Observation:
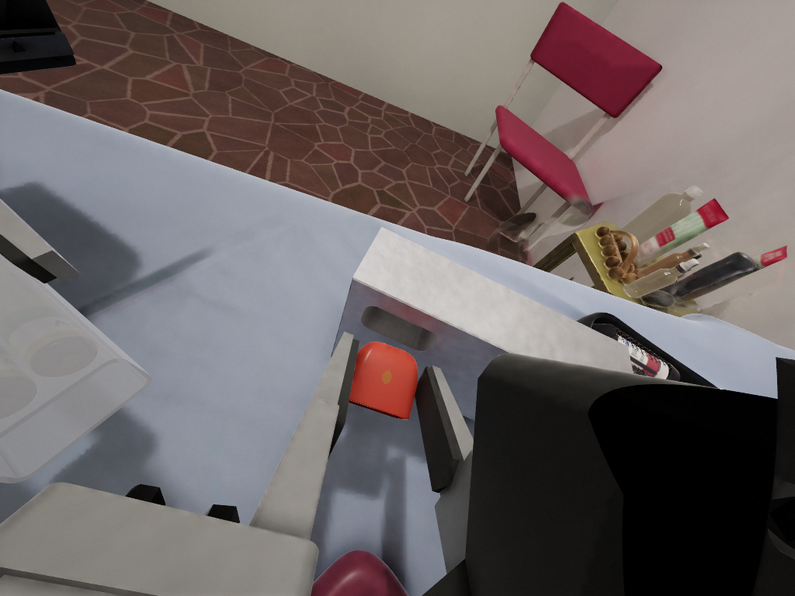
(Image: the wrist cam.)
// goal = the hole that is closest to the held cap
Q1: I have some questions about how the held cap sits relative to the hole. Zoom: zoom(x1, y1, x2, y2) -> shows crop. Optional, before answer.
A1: zoom(300, 260, 480, 440)
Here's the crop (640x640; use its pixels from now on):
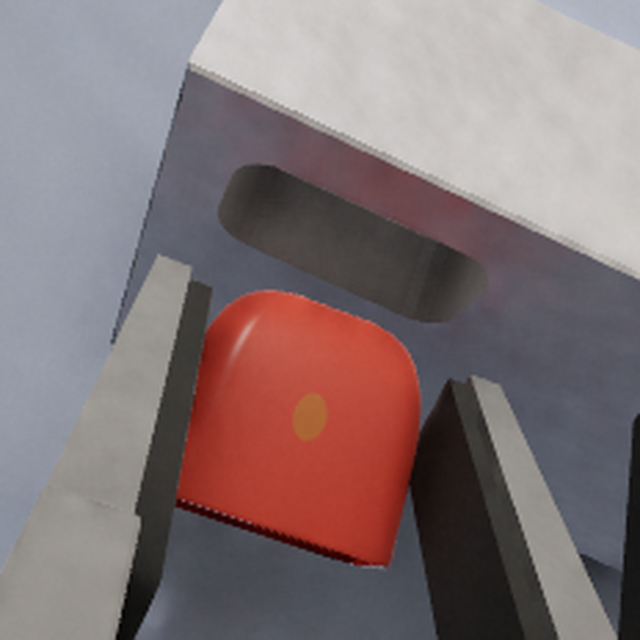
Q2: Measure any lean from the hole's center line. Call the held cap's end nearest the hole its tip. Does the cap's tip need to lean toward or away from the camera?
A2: It needs to lean away from the camera.
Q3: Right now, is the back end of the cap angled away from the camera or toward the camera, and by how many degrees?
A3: Away from the camera, 9 degrees
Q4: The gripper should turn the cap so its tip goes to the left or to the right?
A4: So the tip goes to the right.
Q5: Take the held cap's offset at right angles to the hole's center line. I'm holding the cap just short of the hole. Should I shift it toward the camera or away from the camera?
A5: I should shift it toward the camera.
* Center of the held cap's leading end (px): x=325, y=314
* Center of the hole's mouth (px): x=348, y=249
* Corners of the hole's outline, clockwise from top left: x=241, y=150, x=506, y=272, x=438, y=332, x=209, y=228
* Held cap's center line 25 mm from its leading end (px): x=261, y=526
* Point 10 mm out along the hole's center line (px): x=321, y=320
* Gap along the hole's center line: 7 mm
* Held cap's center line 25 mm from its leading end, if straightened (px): x=248, y=516
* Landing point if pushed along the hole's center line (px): x=343, y=265
